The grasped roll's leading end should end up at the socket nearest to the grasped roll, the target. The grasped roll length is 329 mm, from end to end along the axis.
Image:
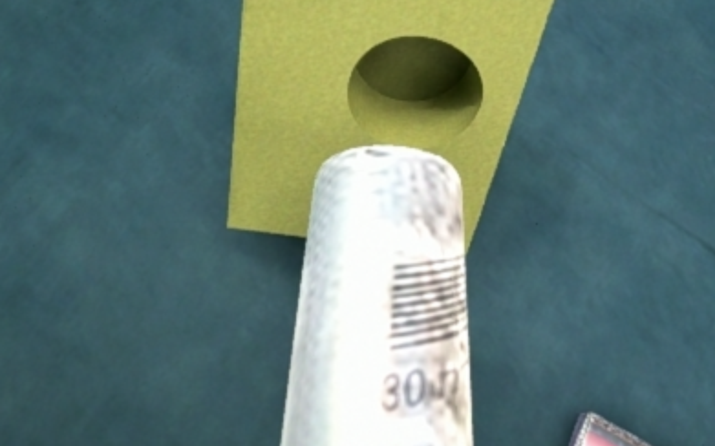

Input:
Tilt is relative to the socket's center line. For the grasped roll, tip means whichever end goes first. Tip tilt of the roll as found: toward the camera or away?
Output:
As found, the tip is tilted 25.0° toward the camera.
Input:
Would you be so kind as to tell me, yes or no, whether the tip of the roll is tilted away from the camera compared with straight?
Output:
No
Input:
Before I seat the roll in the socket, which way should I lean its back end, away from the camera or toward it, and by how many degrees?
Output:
Toward the camera, by 25.0 degrees.
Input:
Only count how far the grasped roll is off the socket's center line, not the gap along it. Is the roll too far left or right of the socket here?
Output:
left
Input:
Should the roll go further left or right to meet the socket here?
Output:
right
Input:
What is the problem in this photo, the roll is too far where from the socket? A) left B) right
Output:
A
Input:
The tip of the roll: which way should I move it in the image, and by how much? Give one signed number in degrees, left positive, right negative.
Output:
2.6°
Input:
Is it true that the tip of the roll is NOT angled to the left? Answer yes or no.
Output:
yes
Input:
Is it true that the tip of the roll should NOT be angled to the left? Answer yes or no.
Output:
no
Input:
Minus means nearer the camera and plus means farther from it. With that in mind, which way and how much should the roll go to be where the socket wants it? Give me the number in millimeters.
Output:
-6 mm
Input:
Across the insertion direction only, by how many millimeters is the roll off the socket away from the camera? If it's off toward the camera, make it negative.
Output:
+6 mm
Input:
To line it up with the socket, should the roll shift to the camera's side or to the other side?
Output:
the camera's side
